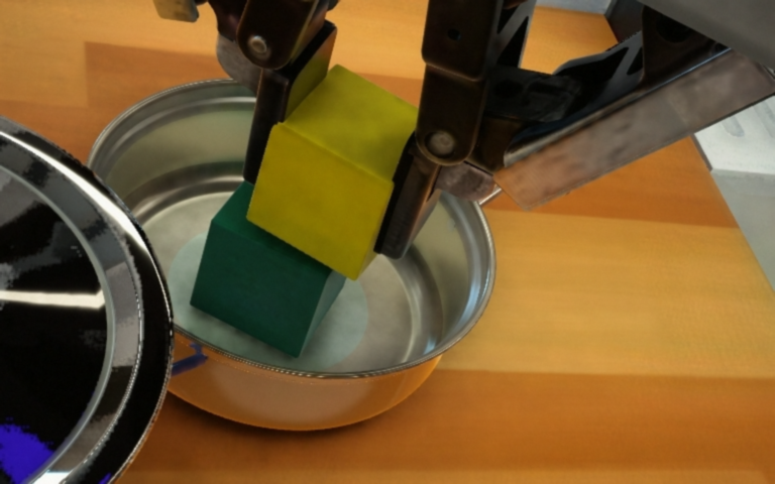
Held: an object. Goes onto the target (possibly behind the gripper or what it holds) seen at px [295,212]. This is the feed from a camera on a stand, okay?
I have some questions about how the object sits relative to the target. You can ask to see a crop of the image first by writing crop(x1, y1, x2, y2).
crop(160, 30, 510, 380)
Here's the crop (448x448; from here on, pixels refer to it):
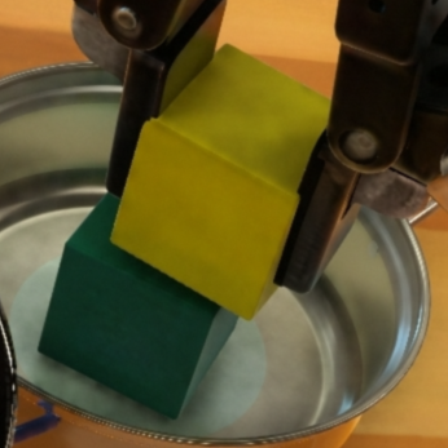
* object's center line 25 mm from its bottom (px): (253, 136)
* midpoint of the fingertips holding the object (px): (223, 214)
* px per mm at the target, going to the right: 5.5
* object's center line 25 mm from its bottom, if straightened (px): (253, 137)
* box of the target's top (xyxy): [63, 156, 275, 317]
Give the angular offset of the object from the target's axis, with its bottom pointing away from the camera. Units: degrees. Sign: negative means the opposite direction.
-0.3
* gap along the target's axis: 4 mm
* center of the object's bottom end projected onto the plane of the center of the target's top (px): (211, 254)
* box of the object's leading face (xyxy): [107, 164, 319, 324]
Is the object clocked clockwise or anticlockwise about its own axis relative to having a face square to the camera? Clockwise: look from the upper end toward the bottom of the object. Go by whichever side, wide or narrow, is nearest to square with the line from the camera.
clockwise
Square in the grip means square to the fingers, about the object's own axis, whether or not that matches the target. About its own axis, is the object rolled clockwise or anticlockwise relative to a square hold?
clockwise
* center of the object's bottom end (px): (216, 240)
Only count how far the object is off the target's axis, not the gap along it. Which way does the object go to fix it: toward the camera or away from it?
Away from the camera, 2 mm.
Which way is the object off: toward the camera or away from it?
Toward the camera, 2 mm.
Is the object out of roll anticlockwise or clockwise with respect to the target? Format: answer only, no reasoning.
clockwise
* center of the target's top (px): (172, 233)
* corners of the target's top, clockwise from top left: (134, 156), (275, 224), (214, 317), (63, 242)
